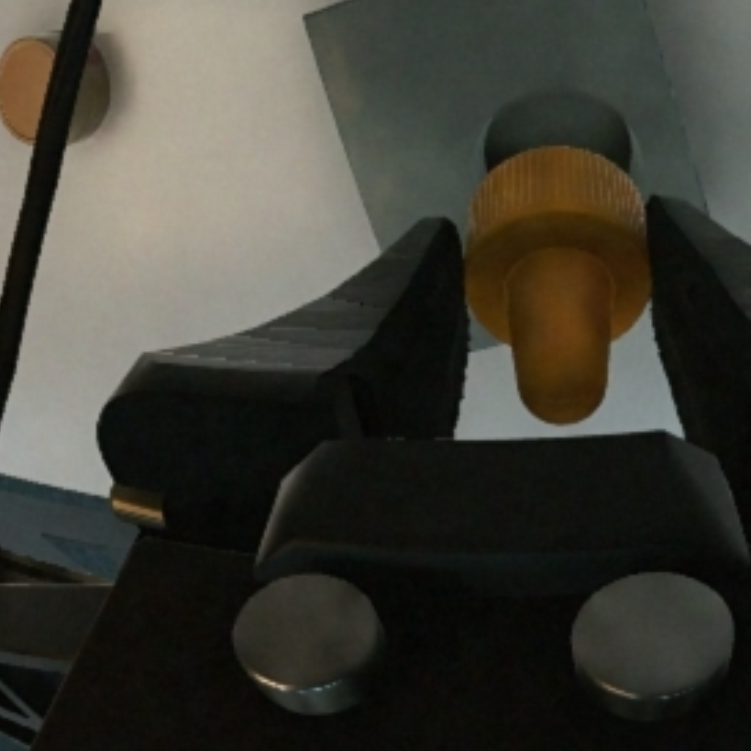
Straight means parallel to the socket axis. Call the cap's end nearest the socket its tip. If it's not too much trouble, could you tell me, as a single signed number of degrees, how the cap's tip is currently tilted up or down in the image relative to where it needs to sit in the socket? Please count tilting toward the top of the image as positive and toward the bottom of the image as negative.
+16.1°

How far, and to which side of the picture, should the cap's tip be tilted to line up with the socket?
1.6° to the right

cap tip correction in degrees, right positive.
1.6

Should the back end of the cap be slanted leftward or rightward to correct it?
It should be slanted leftward.

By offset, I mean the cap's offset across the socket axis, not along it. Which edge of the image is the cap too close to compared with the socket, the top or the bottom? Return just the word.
bottom

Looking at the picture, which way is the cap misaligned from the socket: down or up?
Down
